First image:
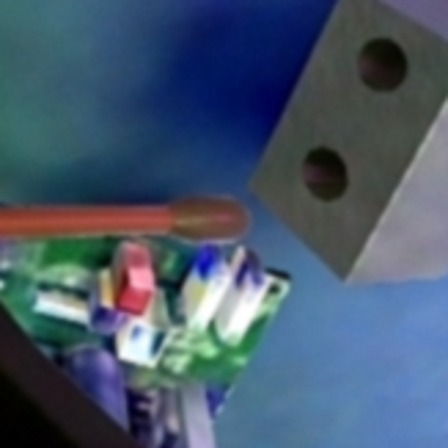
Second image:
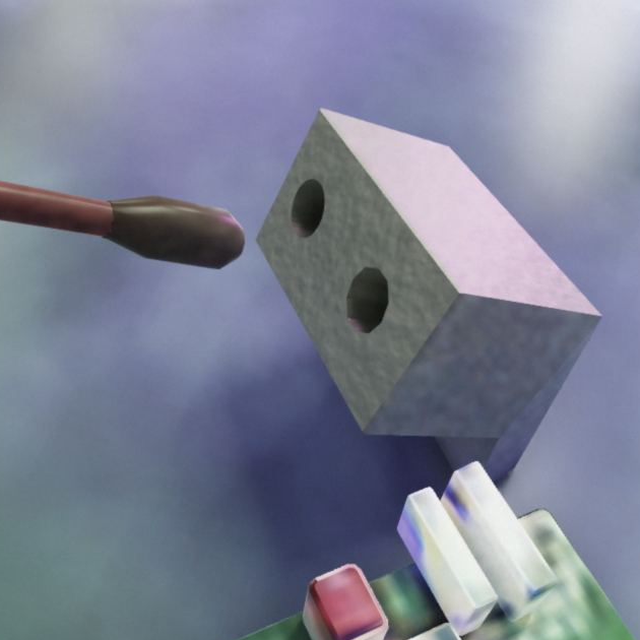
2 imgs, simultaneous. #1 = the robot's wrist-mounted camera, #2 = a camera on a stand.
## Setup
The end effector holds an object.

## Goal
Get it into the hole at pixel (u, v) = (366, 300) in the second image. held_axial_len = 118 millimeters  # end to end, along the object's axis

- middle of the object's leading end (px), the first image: (241, 218)
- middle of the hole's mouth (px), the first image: (324, 174)
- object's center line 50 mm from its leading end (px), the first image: (35, 222)
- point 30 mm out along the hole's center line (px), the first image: (227, 173)
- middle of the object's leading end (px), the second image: (236, 242)
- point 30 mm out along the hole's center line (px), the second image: (219, 278)
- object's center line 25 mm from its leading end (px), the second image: (69, 213)
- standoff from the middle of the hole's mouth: 32 mm
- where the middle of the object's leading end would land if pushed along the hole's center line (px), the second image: (402, 271)
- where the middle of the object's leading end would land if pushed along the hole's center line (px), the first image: (349, 215)
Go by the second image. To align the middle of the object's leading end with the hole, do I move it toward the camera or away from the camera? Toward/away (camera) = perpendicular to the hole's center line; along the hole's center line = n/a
away
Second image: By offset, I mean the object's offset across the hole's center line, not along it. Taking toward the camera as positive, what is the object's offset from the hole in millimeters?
8 mm
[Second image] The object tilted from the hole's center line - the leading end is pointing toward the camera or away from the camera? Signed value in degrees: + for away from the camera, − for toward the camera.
-1
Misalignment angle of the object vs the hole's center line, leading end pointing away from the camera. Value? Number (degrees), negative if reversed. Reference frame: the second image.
-1
